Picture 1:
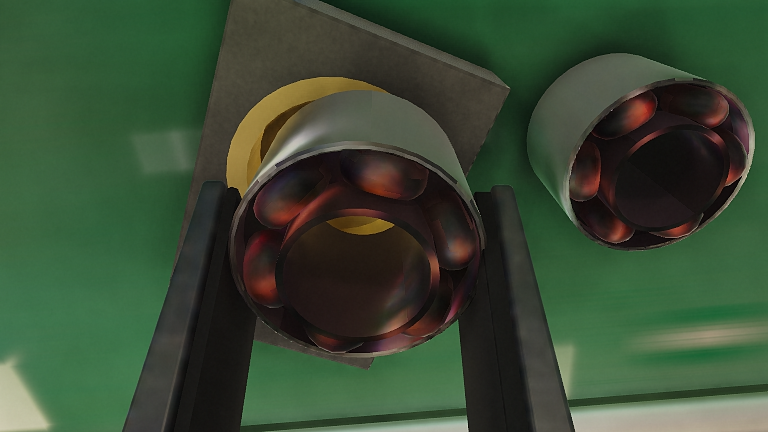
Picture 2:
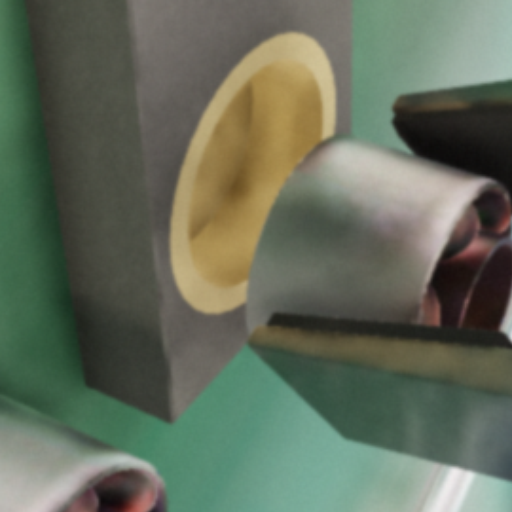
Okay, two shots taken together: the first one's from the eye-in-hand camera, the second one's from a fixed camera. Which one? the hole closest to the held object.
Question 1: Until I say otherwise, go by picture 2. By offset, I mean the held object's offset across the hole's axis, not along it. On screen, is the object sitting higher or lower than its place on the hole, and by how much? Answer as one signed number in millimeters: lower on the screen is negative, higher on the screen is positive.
-9.7 mm
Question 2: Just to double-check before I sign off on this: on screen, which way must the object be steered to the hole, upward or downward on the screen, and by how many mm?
Upward, 9.7 mm
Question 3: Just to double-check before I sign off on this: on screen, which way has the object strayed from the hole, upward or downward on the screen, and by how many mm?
Downward, 9.7 mm
